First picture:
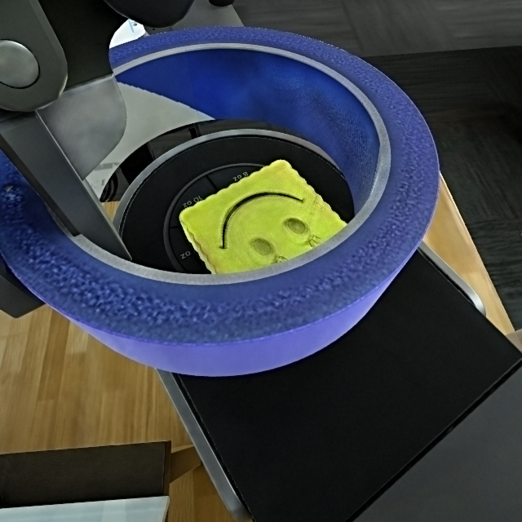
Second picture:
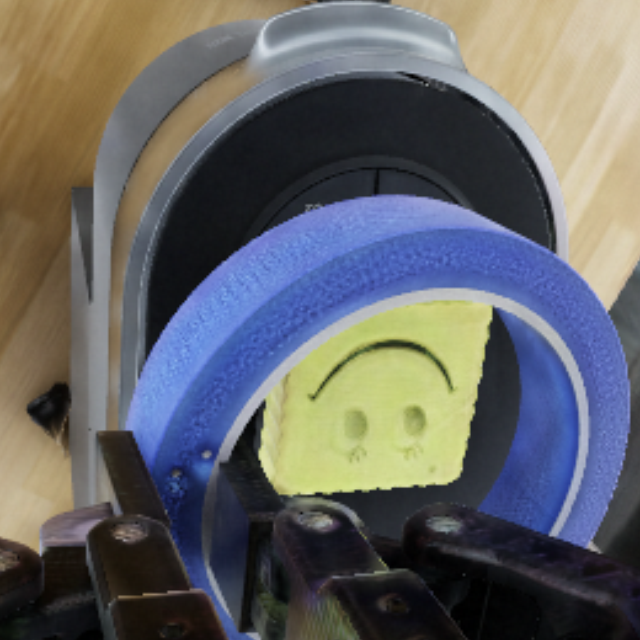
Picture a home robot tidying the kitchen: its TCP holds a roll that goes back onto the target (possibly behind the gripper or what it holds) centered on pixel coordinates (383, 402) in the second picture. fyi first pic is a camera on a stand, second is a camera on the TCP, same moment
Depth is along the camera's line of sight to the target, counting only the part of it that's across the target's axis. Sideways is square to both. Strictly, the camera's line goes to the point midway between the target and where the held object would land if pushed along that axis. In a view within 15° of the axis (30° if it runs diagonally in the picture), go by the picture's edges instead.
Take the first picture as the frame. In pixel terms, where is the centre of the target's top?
[267, 226]
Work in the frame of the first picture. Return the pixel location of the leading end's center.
[226, 200]
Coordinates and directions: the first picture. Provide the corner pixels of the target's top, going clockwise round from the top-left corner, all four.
[173, 213], [283, 155], [365, 241], [246, 319]
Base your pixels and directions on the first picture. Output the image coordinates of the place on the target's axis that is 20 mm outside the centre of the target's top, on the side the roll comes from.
[267, 192]
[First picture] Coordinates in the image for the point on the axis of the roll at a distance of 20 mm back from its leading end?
[219, 146]
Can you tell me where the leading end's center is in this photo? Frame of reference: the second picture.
[364, 439]
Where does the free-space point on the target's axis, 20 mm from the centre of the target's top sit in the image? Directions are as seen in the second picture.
[413, 444]
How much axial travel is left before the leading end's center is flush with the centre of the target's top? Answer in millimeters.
22.1 mm
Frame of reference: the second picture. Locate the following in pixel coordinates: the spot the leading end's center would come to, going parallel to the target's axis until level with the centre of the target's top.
[334, 391]
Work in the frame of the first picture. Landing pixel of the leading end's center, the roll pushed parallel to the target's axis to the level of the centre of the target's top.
[232, 237]
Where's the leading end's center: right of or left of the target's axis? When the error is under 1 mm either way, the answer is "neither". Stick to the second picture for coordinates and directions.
left
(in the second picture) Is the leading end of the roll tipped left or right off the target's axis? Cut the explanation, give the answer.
left
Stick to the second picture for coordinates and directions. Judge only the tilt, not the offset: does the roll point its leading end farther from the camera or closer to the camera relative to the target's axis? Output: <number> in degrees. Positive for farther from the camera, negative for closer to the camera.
0
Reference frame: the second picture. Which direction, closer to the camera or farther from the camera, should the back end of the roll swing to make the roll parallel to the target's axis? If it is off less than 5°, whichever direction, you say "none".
none
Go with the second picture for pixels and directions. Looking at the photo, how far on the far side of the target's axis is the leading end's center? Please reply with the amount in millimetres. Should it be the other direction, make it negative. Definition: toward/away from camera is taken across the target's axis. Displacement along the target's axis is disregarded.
-10.6
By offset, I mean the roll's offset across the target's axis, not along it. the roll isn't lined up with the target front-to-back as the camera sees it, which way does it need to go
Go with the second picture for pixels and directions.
back, away from the camera
